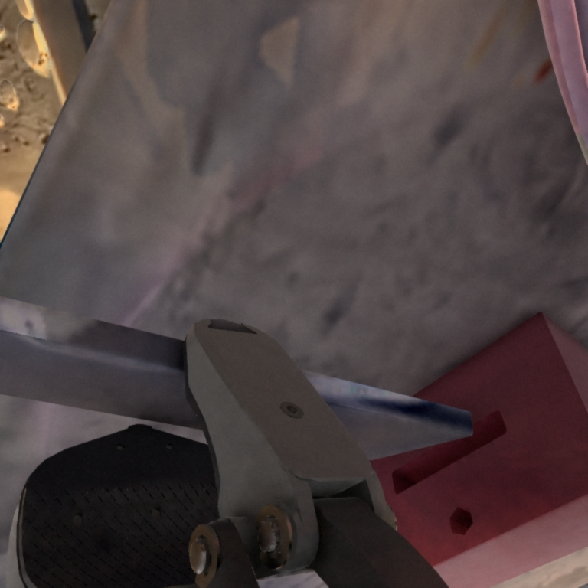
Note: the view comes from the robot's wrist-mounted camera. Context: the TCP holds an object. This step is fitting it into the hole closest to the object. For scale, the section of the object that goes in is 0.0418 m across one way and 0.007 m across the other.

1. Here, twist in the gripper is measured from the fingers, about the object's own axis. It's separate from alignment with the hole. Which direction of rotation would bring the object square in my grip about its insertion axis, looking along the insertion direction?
Counterclockwise
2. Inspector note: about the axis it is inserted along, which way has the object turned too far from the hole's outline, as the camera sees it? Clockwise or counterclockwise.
clockwise
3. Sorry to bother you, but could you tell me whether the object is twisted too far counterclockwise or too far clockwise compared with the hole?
Clockwise
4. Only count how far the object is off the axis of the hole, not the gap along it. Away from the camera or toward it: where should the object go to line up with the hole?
Away from it
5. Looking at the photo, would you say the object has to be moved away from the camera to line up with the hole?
Yes
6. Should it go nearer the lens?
No
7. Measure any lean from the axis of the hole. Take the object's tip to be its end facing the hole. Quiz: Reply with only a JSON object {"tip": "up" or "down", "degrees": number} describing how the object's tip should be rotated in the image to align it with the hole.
{"tip": "down", "degrees": 13}
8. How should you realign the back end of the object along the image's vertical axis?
Tilt it up
